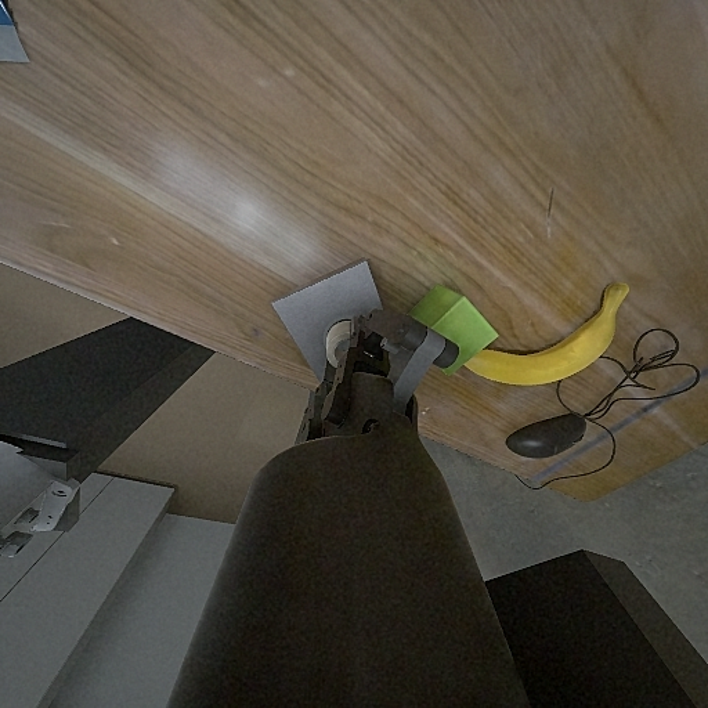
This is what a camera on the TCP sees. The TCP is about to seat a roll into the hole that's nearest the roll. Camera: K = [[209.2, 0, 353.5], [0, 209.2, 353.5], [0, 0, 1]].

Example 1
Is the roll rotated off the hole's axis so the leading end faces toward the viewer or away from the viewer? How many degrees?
toward, 5°
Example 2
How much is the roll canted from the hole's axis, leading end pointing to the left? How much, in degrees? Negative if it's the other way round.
0
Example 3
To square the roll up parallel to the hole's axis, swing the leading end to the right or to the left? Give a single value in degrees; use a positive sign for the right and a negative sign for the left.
0
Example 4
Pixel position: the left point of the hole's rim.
[326, 341]
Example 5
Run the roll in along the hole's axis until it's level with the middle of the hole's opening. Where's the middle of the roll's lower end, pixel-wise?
[347, 337]
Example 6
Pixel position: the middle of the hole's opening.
[347, 338]
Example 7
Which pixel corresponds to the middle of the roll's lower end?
[347, 339]
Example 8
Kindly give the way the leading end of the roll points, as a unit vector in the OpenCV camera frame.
[-0.09, -0.56, 0.82]
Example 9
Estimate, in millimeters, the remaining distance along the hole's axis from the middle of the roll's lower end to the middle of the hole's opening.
Unclear at this size: probably 0 to 18 mm. A closer look would help.
